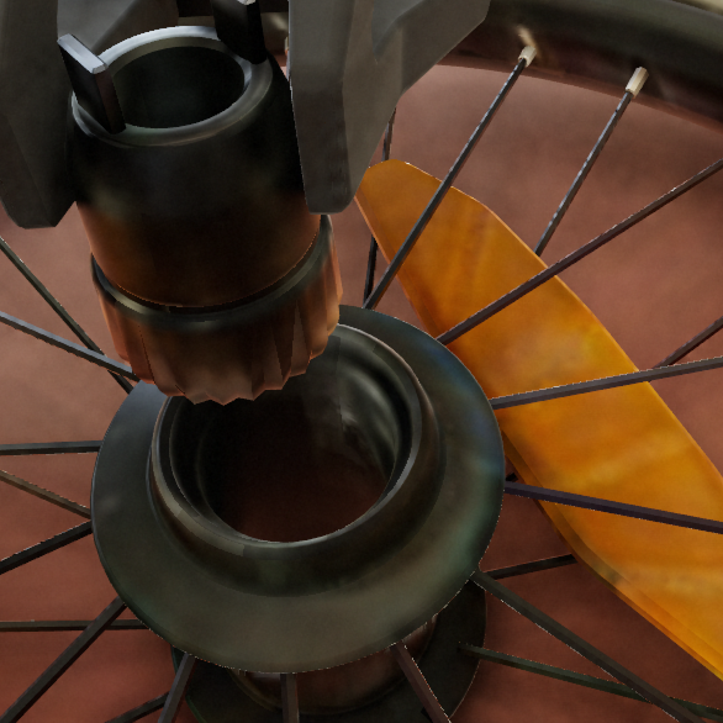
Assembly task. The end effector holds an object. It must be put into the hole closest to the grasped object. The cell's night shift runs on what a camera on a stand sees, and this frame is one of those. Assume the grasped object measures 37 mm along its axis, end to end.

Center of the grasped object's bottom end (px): [231, 321]
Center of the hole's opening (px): [291, 424]
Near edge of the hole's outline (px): [318, 537]
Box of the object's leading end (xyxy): [122, 243, 339, 412]
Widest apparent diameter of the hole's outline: 252 px
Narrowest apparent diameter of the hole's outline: 210 px
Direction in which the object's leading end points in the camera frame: [0.03, 0.69, 0.72]
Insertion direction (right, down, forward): [0.04, 0.69, 0.73]
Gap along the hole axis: 33.5 mm
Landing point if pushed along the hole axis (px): [271, 482]
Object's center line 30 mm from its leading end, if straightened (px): [173, 92]
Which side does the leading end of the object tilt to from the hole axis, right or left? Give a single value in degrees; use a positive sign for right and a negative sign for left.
-0.6
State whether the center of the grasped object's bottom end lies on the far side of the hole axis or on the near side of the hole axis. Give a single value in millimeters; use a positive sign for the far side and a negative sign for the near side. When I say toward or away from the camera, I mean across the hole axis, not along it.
-7.9
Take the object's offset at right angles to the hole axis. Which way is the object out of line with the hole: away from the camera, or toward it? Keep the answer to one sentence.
It is out of line toward the camera.
